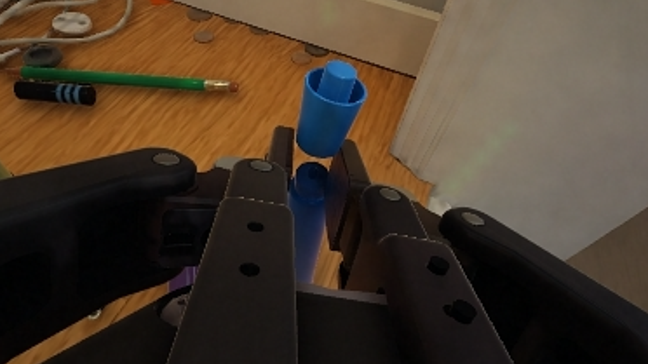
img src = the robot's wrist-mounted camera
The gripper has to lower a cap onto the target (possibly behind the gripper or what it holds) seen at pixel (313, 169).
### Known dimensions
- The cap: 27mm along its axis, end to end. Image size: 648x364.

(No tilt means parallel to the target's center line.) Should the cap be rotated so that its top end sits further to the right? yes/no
no
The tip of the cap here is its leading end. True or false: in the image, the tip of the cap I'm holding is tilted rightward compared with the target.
False
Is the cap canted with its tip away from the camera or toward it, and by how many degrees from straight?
Tip toward the camera, 7°
